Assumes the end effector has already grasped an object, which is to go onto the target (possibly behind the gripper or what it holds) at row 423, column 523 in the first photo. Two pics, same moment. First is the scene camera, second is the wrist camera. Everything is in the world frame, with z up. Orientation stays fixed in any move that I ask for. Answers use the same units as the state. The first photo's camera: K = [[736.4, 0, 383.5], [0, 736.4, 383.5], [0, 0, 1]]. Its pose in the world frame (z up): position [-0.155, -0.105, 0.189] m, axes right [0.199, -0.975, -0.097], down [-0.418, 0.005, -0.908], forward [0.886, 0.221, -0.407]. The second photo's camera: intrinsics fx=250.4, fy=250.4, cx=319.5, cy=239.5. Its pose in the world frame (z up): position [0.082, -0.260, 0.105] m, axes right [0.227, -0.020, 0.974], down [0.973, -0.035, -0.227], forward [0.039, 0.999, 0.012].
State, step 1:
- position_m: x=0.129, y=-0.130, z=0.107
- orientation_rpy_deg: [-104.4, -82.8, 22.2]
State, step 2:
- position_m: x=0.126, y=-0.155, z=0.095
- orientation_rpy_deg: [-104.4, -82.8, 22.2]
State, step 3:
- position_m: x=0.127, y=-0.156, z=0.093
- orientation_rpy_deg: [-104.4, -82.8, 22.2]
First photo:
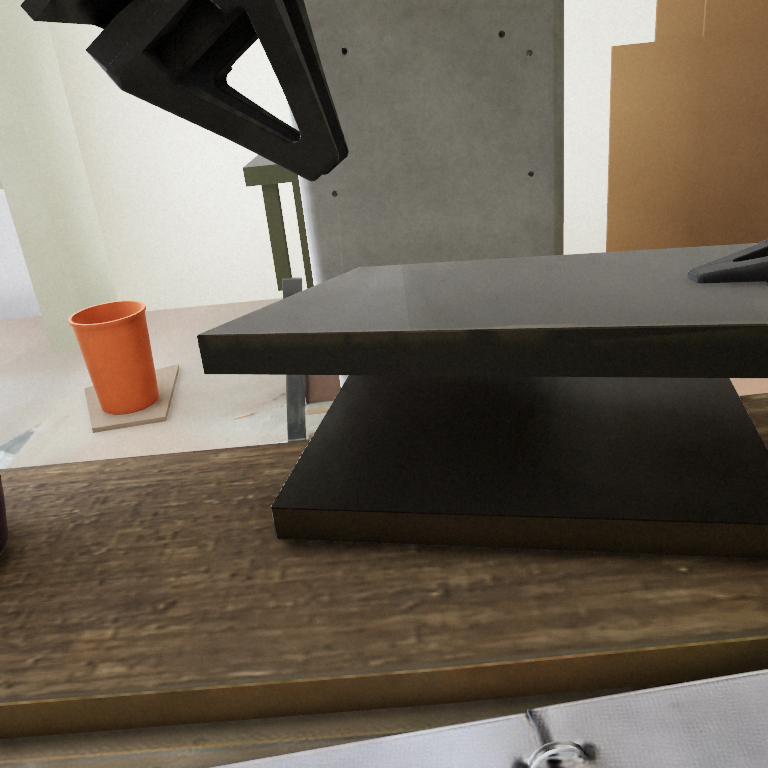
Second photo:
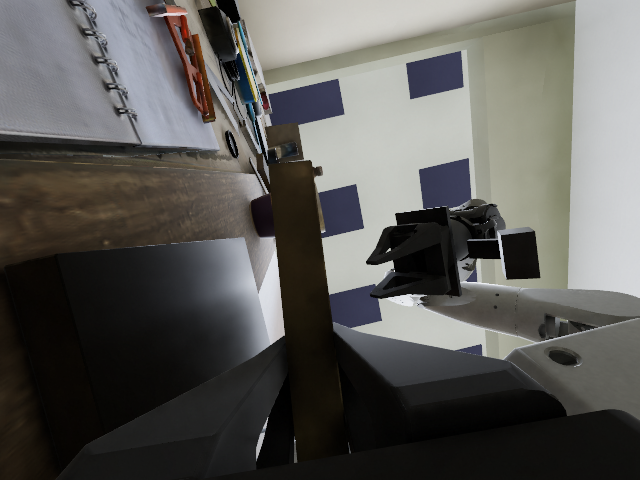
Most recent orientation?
[-104.4, -82.8, 22.2]
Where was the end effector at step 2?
x=0.126, y=-0.155, z=0.095
